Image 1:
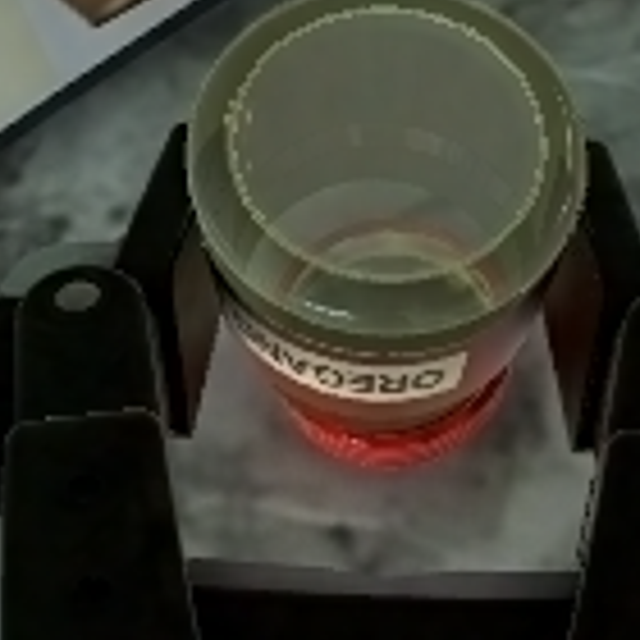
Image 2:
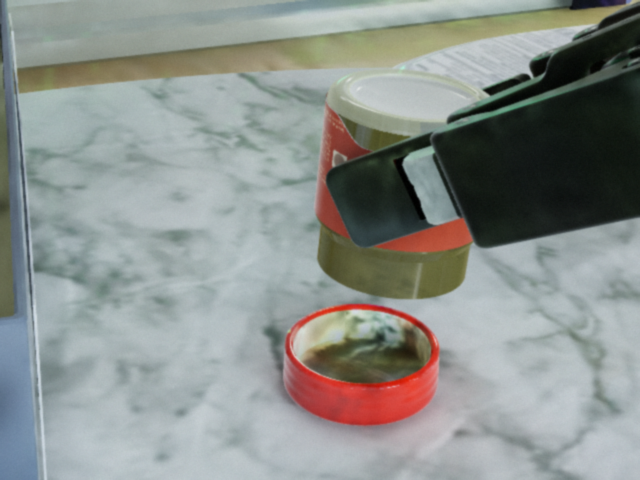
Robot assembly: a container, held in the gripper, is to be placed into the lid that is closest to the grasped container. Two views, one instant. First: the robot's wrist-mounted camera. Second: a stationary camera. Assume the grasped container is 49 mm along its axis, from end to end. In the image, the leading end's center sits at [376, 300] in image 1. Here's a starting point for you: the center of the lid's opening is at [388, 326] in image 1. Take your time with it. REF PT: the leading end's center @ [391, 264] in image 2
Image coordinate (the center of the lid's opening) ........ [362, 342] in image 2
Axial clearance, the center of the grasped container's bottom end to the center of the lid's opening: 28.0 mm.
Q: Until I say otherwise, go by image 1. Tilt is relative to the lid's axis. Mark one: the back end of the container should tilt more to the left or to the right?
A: left

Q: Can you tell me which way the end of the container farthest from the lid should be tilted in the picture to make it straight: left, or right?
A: Left

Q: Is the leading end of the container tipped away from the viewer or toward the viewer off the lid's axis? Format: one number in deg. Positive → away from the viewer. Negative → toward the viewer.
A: +3

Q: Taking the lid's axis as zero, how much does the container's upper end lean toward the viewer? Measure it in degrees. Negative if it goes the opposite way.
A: +3

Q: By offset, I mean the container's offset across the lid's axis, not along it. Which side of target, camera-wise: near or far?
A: Near.

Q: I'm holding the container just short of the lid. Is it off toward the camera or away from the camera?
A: It's off toward the camera.
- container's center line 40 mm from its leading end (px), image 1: [384, 169]
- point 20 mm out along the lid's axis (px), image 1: [383, 276]
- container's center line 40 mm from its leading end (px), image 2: [410, 125]
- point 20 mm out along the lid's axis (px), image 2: [365, 281]
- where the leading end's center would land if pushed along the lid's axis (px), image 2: [386, 351]
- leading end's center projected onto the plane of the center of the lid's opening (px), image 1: [384, 367]

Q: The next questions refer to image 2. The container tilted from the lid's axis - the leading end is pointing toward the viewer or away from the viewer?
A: toward

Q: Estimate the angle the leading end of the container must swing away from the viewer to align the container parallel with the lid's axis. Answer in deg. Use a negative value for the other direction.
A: +3

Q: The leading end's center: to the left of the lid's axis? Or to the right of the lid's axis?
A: right

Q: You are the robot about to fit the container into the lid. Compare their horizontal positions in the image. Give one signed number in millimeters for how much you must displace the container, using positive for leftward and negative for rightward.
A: +6.9 mm
